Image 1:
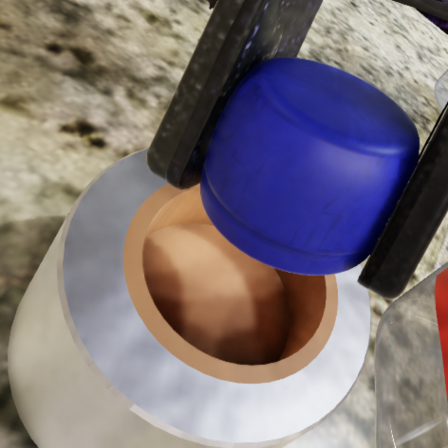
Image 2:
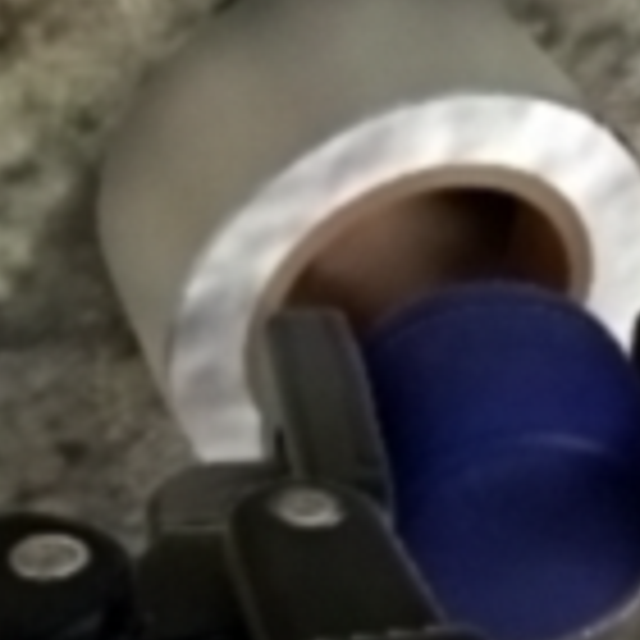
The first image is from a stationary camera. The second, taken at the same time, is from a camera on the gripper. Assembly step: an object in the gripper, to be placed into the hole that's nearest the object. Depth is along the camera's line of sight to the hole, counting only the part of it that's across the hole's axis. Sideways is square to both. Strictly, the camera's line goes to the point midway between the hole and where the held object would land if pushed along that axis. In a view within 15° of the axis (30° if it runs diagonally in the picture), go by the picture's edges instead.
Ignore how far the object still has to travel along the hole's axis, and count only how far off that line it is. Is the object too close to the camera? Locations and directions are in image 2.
Yes.

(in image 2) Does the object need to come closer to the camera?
No.

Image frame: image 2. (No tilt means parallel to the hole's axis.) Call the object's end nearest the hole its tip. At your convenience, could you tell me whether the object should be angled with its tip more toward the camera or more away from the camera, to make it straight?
Toward

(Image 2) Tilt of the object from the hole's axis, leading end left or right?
Right

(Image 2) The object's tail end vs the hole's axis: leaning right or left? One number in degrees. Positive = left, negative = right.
11
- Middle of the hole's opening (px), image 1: [244, 265]
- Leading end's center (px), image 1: [290, 211]
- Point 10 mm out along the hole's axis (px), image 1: [273, 235]
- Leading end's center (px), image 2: [476, 398]
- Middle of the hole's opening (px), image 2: [422, 320]
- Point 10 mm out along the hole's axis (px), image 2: [461, 380]
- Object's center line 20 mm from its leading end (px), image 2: [517, 537]
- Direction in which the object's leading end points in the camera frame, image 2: [-0.04, -0.50, 0.87]
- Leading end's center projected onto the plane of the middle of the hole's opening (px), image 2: [417, 308]
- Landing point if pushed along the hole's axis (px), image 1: [247, 256]
